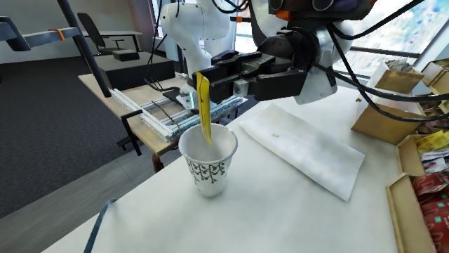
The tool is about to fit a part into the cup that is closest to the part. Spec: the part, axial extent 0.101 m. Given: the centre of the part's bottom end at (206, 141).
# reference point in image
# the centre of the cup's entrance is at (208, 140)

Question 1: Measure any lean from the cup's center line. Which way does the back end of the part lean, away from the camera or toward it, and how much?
Toward the camera, 3 degrees.
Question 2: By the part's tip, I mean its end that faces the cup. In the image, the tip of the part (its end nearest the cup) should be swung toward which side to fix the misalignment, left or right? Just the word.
left
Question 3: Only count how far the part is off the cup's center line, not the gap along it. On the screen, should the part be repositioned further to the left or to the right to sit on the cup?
It should be repositioned further to the right.
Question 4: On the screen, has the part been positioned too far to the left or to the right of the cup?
It has been positioned too far to the left.
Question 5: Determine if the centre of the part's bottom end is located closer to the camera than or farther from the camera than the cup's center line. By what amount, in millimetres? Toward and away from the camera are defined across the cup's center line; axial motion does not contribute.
Hard to tell from this view: somewhere between 11.0 mm closer and 1.0 mm closer. A closer look or another angle would help.
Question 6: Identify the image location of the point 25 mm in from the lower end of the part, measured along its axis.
(205, 128)
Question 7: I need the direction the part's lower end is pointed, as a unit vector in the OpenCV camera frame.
[-0.02, 0.77, 0.64]
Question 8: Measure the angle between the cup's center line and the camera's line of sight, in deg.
48
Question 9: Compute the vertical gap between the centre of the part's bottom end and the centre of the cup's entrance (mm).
0.8
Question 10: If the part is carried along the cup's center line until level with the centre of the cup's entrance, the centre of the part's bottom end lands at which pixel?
(206, 141)
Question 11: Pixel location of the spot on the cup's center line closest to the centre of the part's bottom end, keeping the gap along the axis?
(208, 139)
